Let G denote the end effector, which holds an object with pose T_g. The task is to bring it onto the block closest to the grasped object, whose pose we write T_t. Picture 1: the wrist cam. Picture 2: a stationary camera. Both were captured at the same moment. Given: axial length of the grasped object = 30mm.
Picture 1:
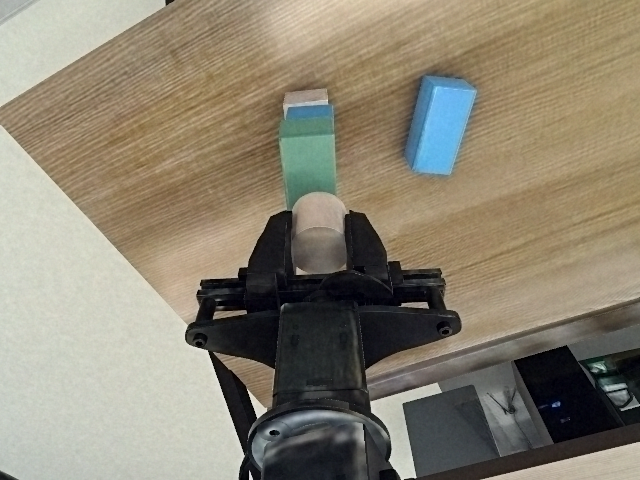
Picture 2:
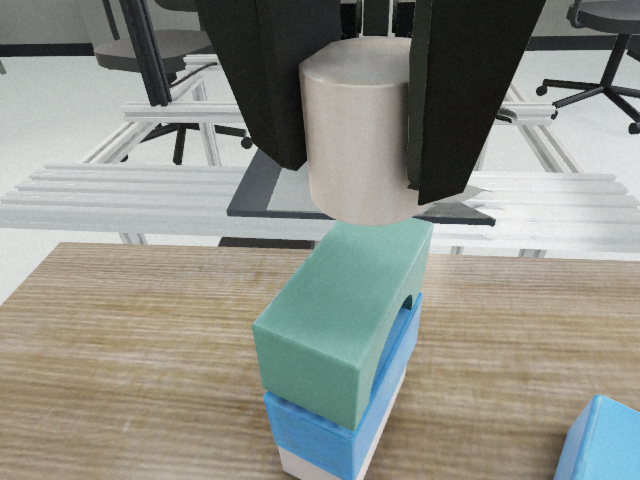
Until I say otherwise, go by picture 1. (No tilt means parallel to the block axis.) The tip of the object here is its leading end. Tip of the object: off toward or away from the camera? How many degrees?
Toward, 3°
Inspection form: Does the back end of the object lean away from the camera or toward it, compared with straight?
The back end leans 3° away from the camera.
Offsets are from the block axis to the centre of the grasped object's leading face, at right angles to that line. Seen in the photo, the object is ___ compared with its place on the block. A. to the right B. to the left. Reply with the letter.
A
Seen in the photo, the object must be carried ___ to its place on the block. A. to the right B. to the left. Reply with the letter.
B
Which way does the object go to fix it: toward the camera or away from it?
Toward the camera, 1 mm.
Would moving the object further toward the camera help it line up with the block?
Yes
